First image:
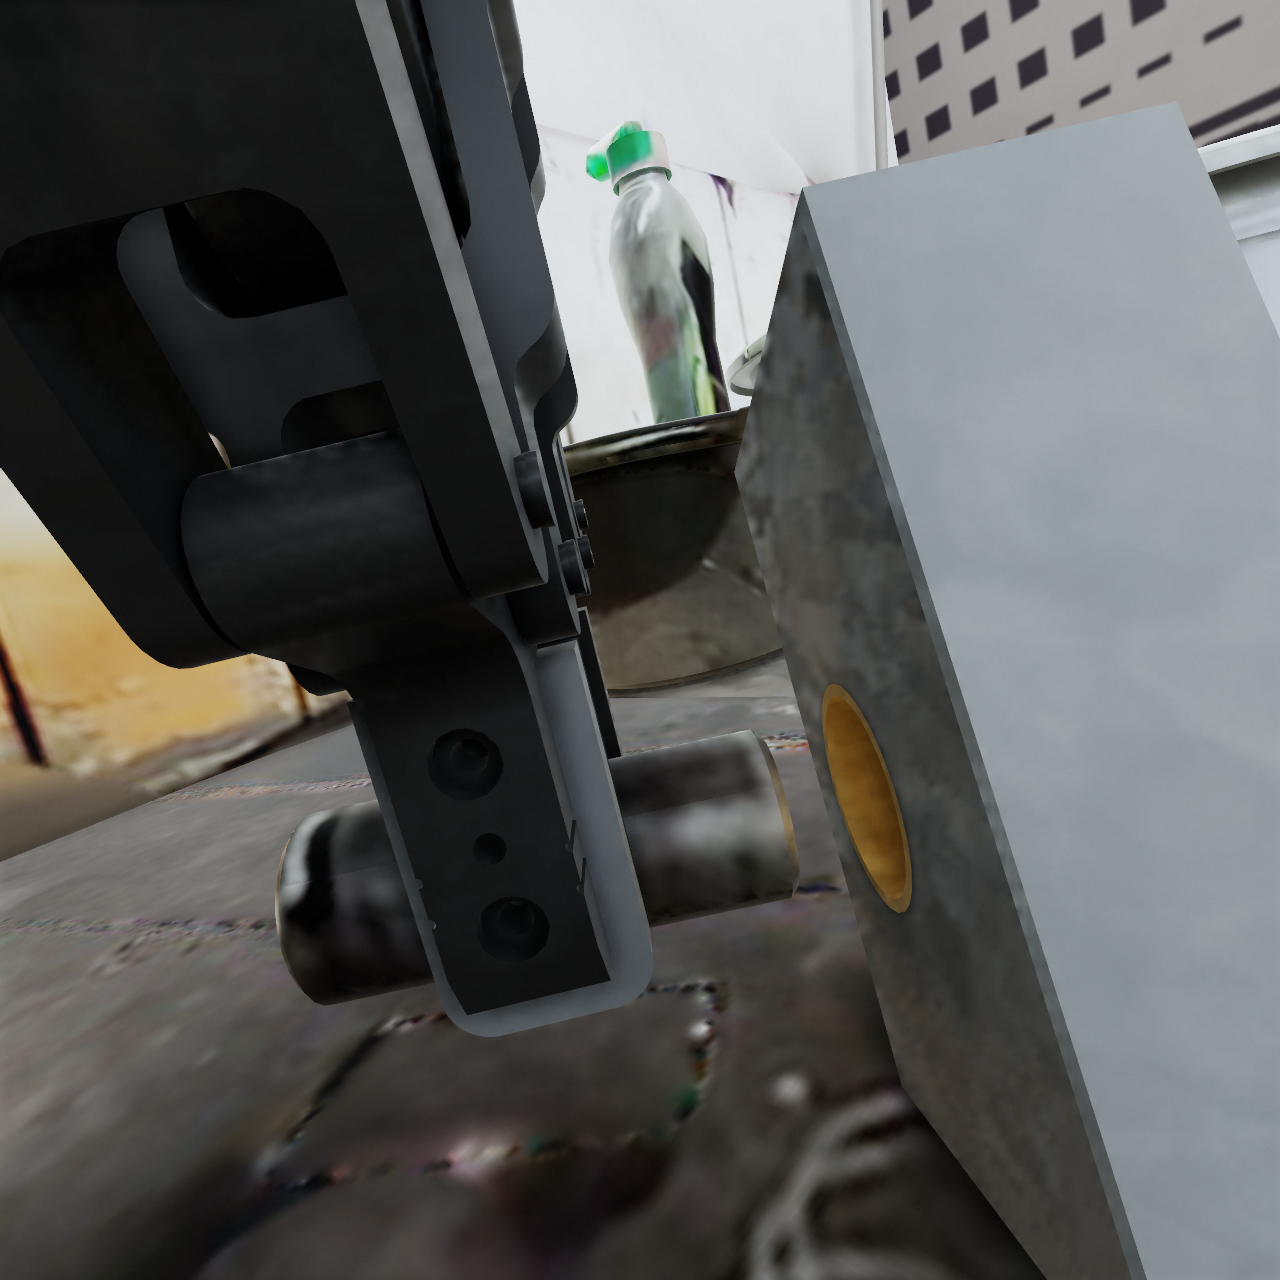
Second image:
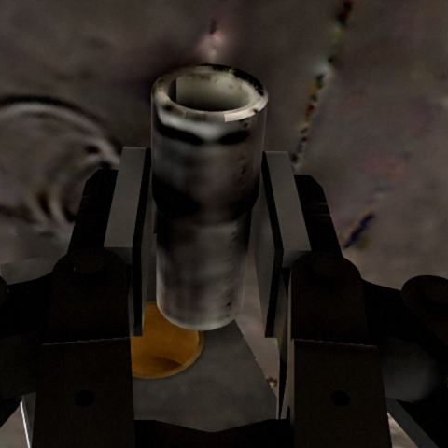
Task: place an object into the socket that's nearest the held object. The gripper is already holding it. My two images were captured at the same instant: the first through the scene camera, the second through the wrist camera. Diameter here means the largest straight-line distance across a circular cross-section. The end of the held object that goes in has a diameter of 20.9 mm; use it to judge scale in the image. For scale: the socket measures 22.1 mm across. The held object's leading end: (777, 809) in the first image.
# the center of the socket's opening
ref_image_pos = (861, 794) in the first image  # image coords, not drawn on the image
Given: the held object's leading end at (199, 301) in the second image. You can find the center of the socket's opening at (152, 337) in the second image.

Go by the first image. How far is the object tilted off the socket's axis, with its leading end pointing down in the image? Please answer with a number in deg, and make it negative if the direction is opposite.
+1

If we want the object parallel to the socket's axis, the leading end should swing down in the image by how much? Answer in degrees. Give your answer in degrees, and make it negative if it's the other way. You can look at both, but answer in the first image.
-1

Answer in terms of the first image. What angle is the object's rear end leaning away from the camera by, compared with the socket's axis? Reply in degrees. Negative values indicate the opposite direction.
0

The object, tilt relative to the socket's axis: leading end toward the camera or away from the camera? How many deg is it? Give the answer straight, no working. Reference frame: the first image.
0°

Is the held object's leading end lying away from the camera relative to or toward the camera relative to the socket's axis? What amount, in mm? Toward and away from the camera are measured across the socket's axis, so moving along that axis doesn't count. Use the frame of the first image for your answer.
Away, 12 mm

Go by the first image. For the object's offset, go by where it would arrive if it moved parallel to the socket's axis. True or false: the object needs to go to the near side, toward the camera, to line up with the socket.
True
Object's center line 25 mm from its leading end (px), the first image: (582, 850)
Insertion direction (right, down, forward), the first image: [0.97, -0.23, 0.01]
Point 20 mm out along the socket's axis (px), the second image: (152, 275)
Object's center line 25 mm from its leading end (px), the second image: (203, 221)
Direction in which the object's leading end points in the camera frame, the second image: [-0.07, 0.82, 0.56]
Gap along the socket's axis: 8 mm
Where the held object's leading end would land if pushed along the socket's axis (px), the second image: (198, 324)
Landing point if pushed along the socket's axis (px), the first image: (837, 795)
